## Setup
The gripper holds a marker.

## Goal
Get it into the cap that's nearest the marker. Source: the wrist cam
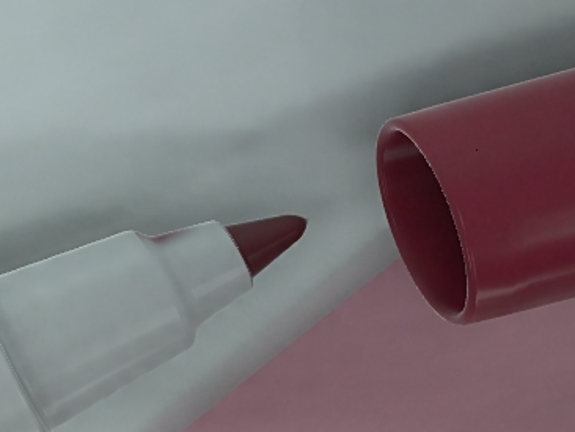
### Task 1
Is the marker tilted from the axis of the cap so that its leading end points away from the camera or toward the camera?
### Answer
away

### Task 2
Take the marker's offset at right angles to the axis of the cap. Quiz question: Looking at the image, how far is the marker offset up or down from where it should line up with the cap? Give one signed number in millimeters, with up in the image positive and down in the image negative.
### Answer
+2.4 mm

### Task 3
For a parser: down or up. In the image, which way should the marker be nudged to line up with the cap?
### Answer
down

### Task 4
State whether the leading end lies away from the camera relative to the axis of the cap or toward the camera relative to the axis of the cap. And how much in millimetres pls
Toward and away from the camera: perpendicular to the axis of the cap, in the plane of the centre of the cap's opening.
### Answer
away, 3.4 mm

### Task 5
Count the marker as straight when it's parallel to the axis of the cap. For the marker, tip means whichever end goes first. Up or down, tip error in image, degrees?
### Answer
Up 10°

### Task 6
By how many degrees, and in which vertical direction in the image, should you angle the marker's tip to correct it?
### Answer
10° down

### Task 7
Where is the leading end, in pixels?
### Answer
(309, 218)

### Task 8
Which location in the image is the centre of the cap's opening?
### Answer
(418, 222)

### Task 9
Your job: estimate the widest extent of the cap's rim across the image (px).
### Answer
193 px

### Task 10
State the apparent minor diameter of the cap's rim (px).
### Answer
60 px

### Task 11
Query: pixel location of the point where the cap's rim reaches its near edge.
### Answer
(451, 215)

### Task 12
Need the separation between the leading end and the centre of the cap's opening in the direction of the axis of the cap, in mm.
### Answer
6.1 mm

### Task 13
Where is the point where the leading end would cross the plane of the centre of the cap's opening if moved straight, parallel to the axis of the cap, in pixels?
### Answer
(394, 195)
